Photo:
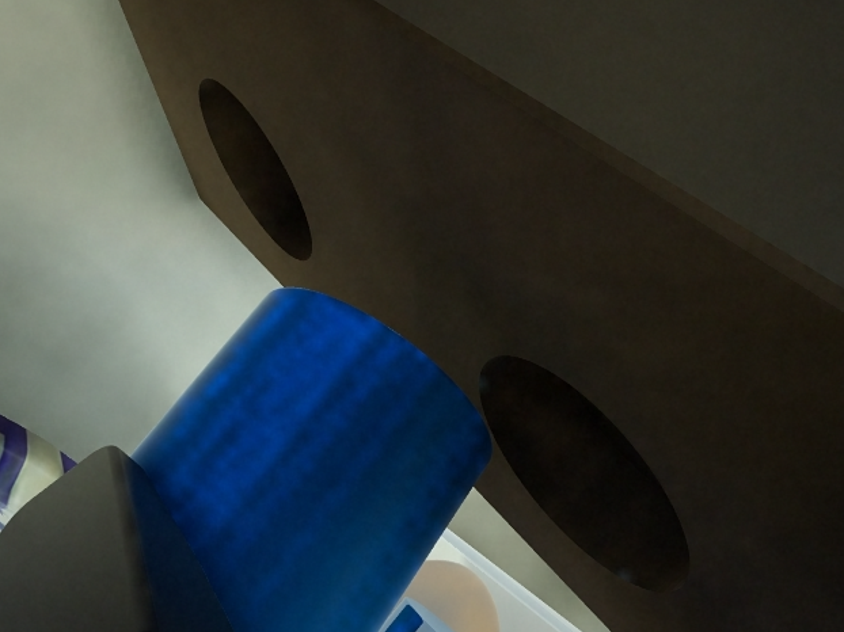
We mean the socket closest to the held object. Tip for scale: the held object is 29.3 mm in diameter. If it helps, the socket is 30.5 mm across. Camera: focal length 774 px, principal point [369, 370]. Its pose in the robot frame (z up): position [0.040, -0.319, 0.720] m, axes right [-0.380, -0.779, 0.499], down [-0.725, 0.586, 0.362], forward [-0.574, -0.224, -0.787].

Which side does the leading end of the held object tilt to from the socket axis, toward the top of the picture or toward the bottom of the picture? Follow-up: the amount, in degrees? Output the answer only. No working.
up, 18 deg
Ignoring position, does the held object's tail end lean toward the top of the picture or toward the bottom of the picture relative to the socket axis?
down
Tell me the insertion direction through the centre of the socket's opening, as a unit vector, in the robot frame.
[-0.06, -1.00, 0.00]
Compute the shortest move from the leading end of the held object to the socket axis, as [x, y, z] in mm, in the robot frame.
[-15.2, 0.8, 13.7]
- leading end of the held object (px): [375, 380]
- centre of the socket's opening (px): [572, 474]
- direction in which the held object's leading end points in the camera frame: [0.57, -0.75, 0.33]
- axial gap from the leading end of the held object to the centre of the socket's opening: 12 mm
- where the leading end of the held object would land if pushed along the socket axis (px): [459, 323]
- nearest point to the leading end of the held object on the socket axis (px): [490, 539]
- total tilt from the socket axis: 18 deg
